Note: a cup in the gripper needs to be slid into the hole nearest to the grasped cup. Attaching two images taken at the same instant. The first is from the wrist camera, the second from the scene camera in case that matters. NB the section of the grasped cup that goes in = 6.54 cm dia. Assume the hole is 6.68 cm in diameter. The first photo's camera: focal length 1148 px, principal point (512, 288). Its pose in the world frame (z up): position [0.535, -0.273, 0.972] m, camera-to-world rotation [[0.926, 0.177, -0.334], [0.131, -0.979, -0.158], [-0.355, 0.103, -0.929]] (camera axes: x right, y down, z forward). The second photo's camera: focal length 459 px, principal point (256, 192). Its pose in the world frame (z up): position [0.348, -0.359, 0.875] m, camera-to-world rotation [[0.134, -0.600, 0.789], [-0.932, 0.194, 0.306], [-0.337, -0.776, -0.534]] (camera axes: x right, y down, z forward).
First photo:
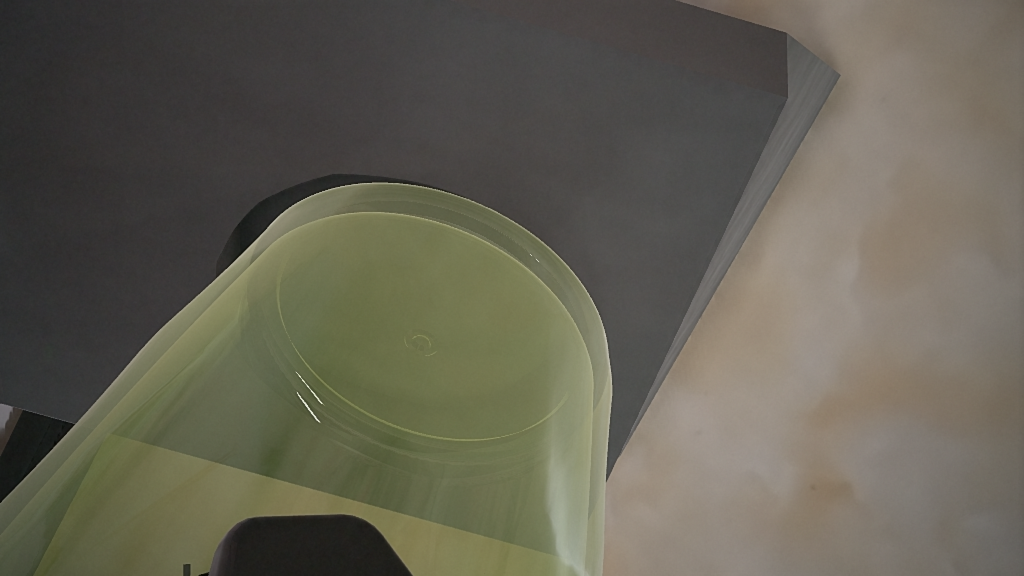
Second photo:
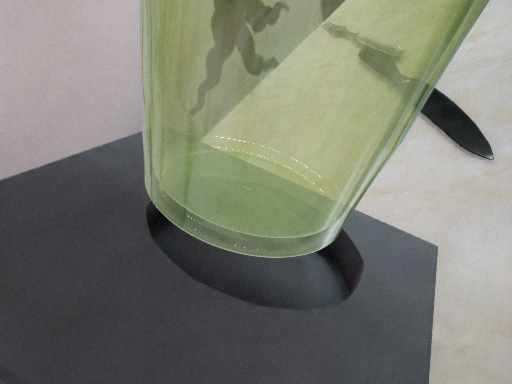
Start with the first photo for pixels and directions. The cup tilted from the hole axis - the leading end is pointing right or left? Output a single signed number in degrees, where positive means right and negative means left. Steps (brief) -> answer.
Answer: Leading end at (427, 329)
30 mm back along its center line: (368, 465)
If it were straight, that would be at (383, 469)
The difference has a component of 15.5 px left
At about 6.76 px/mm, that's 15.5 / 6.76 = 2.3 mm
Its tail end leans asin(2.3 / 30) = 4° that way, so its leading end points right
Answer: 4

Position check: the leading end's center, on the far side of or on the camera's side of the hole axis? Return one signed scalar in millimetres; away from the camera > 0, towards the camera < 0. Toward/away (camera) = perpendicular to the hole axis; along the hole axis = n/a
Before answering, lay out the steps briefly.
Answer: The first photo: leading end at (427, 329), hole at (399, 328)
The second photo: leading end at (245, 194), hole at (258, 230)
Let g be the gap along the axis, d the offset away from the first photo's camera, and s the offset to the right in the first photo
s ≈ 4.6 mm
In the first photo it looks -1.3 mm out along the axis: 0.73 g + 0.69 d - 0.01 s = -1.3
In the second photo it looks -7.4 mm across the axis (right is positive): 0.96 d + 0.28 s = -7.4
Solving: g = 6.8 mm, d = -9.0 mm
Answer: -9.0
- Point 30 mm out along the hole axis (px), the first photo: (354, 459)
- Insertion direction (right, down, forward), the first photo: [0.16, -0.66, 0.73]
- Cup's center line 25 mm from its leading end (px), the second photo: (266, 122)
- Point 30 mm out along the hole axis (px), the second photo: (288, 141)
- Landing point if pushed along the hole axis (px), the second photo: (239, 212)
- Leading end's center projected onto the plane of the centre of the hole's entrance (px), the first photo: (436, 302)

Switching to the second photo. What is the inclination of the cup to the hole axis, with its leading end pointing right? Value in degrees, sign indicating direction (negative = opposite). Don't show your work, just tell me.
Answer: 1

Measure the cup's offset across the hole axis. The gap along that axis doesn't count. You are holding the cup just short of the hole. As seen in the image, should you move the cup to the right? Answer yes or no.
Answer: Yes

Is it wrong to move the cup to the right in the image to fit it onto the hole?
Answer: No
